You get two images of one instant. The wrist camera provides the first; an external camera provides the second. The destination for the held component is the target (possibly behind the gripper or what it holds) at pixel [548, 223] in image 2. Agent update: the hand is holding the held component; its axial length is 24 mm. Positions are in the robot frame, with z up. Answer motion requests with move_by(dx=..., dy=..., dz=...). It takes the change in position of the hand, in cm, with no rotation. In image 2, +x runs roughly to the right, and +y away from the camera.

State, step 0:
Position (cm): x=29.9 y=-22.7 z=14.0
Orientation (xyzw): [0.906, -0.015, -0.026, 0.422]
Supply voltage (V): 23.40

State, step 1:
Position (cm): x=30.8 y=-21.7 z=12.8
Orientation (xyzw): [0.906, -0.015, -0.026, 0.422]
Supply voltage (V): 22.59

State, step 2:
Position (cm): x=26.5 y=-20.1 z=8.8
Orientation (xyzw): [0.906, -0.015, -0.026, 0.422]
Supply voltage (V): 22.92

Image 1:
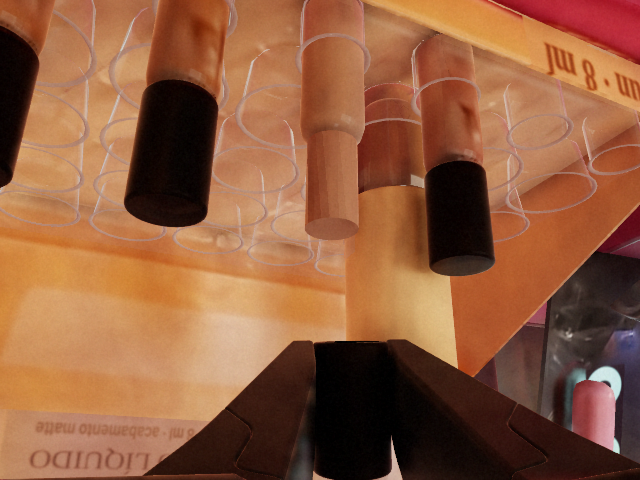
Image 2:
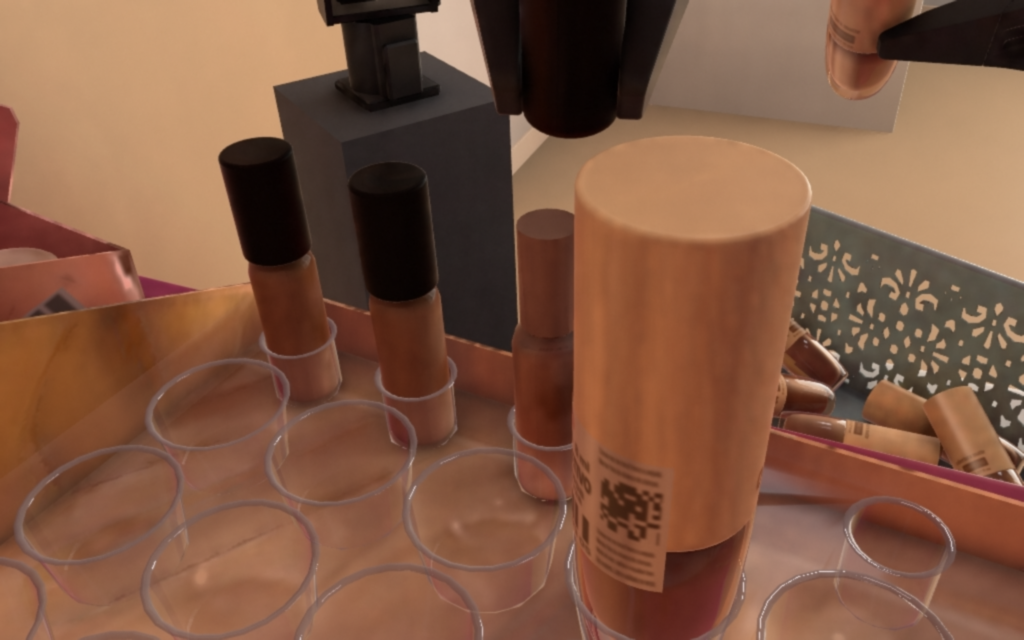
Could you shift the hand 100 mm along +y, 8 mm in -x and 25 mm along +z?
move_by(dx=-0.8, dy=10.0, dz=2.5)
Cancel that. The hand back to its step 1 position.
move_by(dx=4.3, dy=-1.6, dz=4.0)
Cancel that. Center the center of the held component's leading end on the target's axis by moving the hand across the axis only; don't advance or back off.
move_by(dx=-0.4, dy=0.4, dz=0.0)
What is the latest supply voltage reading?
22.92 V
